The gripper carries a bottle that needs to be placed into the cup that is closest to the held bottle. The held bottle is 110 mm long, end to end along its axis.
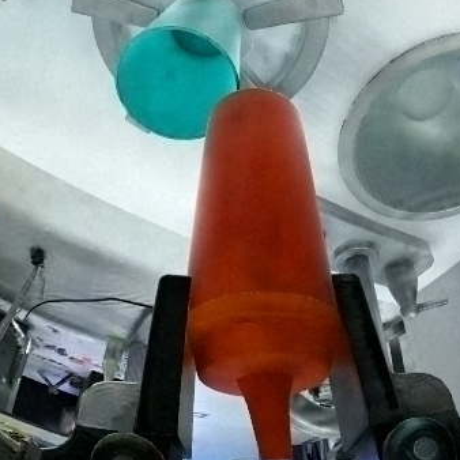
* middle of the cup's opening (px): (175, 88)
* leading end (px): (255, 126)
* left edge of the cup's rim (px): (117, 73)
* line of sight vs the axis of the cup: 32°
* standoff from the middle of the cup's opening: 5.1 mm
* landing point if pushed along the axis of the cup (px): (255, 118)
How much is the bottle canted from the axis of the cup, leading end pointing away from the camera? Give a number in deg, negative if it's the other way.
-1
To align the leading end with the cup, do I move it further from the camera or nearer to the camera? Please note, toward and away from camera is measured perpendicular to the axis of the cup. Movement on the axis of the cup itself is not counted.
nearer
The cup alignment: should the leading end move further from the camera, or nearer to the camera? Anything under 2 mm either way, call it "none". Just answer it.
nearer
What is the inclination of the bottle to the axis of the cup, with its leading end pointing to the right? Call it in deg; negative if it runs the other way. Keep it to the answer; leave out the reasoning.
-2
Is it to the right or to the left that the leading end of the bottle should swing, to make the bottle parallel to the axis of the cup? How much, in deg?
right, 2°
